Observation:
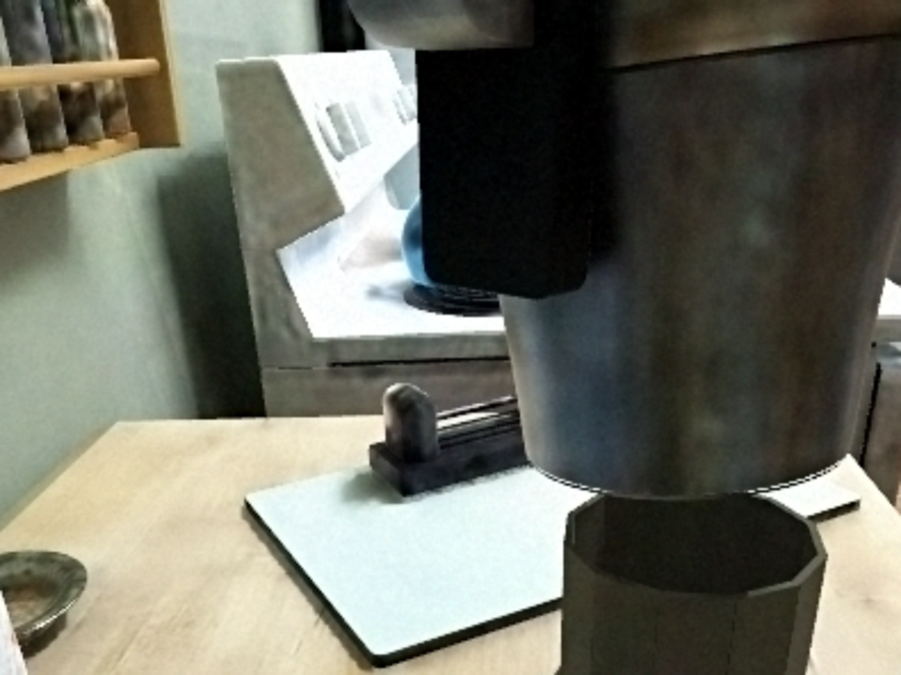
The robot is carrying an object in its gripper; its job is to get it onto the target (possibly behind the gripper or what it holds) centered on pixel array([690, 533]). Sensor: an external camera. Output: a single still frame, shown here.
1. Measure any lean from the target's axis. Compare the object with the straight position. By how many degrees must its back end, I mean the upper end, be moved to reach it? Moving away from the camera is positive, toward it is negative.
-4°
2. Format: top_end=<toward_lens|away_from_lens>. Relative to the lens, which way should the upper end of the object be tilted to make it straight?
top_end=toward_lens
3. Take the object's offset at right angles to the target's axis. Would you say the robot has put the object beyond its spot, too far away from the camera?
No
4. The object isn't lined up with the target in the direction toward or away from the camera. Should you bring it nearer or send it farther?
Farther
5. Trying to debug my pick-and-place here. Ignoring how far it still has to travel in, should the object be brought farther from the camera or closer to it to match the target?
Farther
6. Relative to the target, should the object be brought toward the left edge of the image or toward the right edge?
It should be brought toward the right edge.
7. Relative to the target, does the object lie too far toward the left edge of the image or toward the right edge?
It lies too far toward the left edge.
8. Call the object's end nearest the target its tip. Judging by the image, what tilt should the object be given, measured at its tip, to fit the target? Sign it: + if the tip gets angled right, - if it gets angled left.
-4°
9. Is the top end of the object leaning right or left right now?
Left
